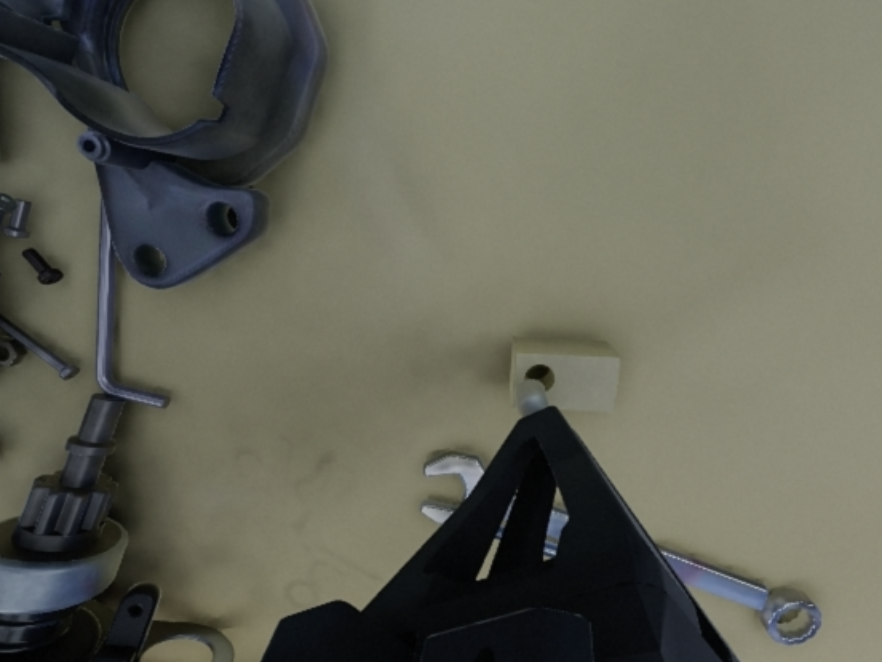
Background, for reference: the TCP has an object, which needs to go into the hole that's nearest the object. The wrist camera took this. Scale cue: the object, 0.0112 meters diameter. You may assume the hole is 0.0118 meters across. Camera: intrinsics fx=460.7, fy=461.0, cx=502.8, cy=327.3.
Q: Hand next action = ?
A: Tilt the object's tail end 20° towards the camera, pivoting on its leading end. Move the object 4.7 mm right. Then slide it straight in.
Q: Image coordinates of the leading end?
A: [529, 390]
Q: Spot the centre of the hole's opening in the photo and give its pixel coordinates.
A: [539, 378]
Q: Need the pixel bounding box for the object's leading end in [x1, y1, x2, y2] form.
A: [514, 378, 544, 401]
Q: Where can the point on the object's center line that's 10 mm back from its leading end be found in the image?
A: [533, 409]
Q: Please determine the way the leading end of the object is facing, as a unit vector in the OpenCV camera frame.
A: [-0.10, -0.56, 0.82]
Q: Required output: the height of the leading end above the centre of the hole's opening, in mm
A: 9.1 mm
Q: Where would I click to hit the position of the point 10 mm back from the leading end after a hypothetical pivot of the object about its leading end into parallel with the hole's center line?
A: [532, 401]
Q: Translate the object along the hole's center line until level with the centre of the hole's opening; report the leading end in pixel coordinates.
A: [527, 381]
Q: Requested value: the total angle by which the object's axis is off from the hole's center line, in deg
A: 20°
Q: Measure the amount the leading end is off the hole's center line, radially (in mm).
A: 4.7 mm
